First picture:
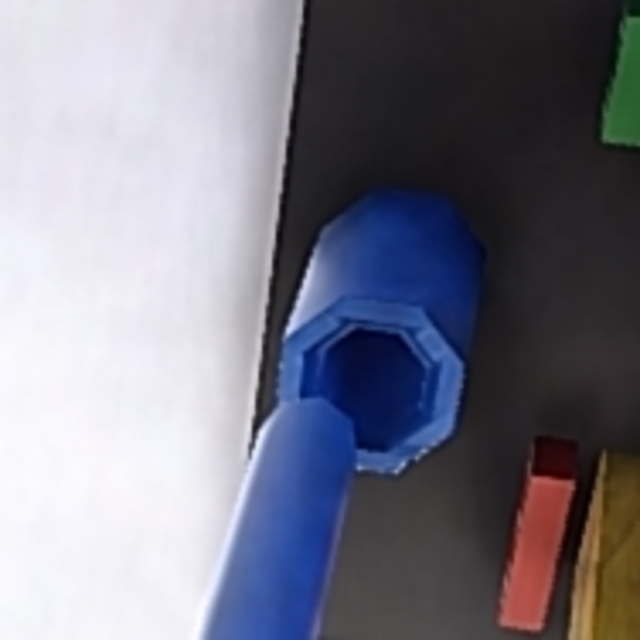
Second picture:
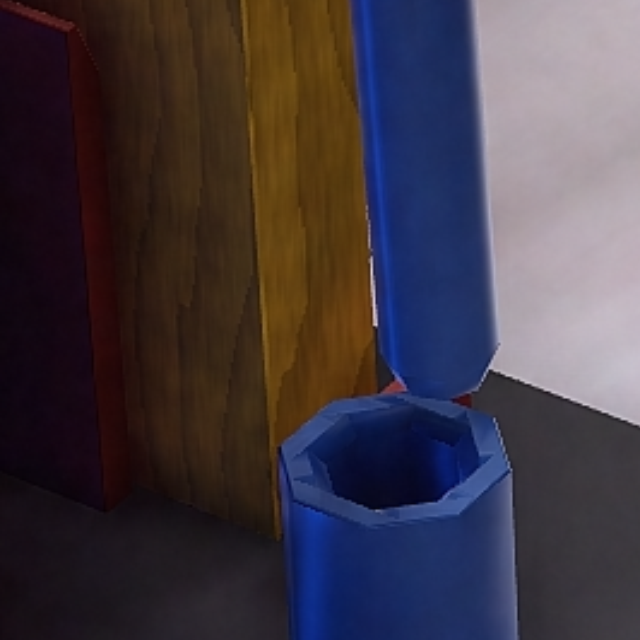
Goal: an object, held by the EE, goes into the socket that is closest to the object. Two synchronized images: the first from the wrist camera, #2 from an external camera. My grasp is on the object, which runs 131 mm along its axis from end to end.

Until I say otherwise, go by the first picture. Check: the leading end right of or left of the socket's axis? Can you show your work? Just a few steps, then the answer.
Leading end at (311, 430), socket at (368, 386)
Gap along the axis ≈ 8.9 mm
Pushed straight in, it lands at (323, 392)
Its miss has a component of 42.3 px left
Scale that way ≈ 10.01 px/mm
Offset = 42.3 / 10.01 = 4.2 mm
Answer: Left
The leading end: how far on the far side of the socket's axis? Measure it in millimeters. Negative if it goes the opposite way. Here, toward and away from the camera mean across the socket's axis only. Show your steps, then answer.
The first picture: leading end at (311, 430), socket at (368, 386)
The second picture: leading end at (442, 376), socket at (393, 456)
Let g be the gap along the axis, d the offset away from the first picture's camera, and s the offset to the right in the first picture
s ≈ -4.2 mm
In the first picture it looks 5.2 mm out along the axis: 0.41 g + 0.91 d + 0.02 s = 5.2
In the second picture it looks 6.2 mm out along the axis: 0.81 g + 0.42 d + 0.41 s = 6.2
Solving: g = 8.8 mm, d = 1.8 mm
Answer: 1.8
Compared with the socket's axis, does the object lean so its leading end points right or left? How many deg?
1 deg left
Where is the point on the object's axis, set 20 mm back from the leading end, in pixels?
(287, 522)
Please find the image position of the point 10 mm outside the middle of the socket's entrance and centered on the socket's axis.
(357, 429)
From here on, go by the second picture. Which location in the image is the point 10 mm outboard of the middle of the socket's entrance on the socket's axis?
(388, 356)
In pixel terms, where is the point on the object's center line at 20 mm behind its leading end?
(426, 171)
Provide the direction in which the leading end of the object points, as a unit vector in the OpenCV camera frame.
[0.03, 0.81, 0.59]
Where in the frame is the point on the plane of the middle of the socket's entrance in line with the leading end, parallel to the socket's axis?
(447, 465)
